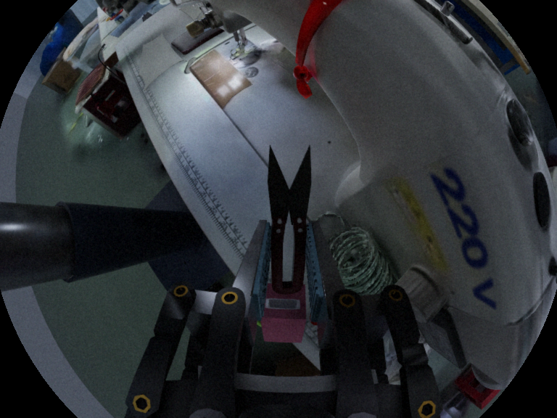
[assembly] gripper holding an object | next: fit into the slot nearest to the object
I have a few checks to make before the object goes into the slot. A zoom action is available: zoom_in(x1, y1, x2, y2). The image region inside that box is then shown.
zoom_in(190, 170, 360, 340)
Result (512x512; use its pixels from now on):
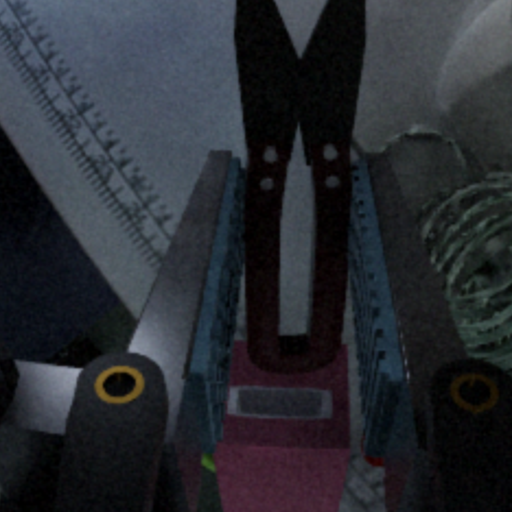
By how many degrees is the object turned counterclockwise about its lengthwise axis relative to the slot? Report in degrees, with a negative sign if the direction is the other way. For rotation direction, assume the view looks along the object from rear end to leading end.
7
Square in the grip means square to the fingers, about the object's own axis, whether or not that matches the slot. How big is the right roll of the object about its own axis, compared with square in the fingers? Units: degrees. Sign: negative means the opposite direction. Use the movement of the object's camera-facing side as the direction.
6
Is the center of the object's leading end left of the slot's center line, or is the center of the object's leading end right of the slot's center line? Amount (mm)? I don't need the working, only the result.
Right, 3.3 mm
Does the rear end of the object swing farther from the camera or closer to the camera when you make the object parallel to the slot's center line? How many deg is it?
Closer, 4°
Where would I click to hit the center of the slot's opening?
(279, 402)
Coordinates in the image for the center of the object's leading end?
(292, 364)
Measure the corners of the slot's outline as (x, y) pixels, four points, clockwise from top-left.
(238, 388), (322, 391), (322, 416), (235, 413)
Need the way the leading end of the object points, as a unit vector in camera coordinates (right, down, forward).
[0.00, 0.91, 0.42]
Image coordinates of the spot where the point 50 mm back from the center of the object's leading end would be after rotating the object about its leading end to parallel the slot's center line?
(295, 223)
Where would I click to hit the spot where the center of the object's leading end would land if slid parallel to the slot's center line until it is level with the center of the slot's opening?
(291, 403)
